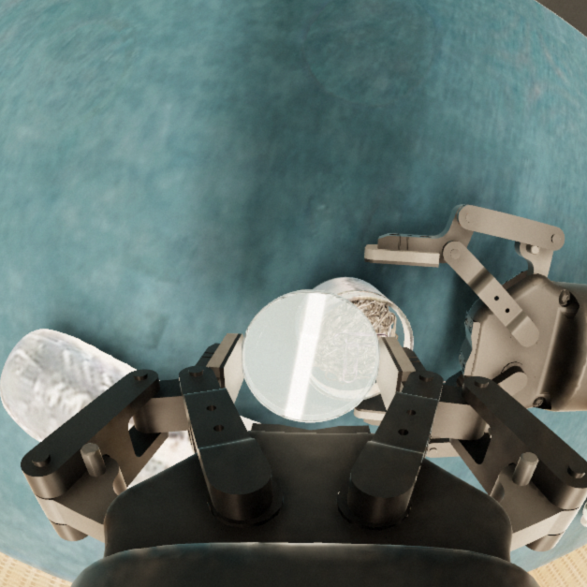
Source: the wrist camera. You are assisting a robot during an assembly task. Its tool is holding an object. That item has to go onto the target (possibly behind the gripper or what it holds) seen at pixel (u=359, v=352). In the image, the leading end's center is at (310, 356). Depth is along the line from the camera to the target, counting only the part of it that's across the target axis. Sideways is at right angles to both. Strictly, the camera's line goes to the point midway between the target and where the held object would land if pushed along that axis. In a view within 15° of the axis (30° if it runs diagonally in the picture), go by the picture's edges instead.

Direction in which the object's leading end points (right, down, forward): [0.02, -0.12, 0.99]
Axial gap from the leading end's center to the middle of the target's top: 7 mm
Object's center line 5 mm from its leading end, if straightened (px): (311, 361)
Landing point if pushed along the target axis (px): (308, 349)
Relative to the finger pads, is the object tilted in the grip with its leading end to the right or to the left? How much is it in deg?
0°
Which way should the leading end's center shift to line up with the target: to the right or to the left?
Right
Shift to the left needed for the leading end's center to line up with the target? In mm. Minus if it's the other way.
-22
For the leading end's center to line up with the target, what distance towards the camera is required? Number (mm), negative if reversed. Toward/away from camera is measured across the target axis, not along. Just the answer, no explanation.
-12
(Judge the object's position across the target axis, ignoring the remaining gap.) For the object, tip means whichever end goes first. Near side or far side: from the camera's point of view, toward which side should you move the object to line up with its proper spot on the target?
Far side
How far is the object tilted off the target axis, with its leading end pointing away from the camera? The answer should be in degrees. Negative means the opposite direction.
10
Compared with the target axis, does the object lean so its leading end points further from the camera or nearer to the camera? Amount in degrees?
Further, 10°
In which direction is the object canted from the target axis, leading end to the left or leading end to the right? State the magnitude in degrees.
Right, 4°
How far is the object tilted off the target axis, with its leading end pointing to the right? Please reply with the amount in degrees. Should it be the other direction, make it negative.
4
